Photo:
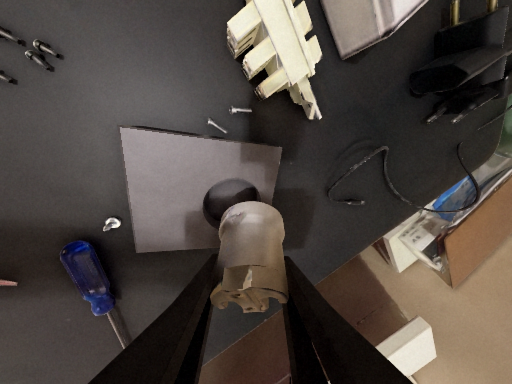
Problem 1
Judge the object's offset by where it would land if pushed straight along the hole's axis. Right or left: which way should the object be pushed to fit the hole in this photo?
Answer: It should be pushed to the left.
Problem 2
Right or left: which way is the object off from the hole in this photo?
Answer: It's off to the right.
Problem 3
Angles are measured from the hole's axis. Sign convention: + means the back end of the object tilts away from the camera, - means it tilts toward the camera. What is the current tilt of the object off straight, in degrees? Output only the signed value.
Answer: +12
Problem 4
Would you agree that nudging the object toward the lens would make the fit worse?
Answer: No
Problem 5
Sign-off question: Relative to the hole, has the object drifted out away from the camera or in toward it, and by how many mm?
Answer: Out away from the camera, 9.9 mm
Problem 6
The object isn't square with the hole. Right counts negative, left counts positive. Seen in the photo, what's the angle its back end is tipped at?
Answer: 18°
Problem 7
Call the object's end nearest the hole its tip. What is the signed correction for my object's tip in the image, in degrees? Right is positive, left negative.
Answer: -18°
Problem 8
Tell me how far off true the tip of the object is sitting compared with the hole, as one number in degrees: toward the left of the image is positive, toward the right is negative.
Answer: -18°
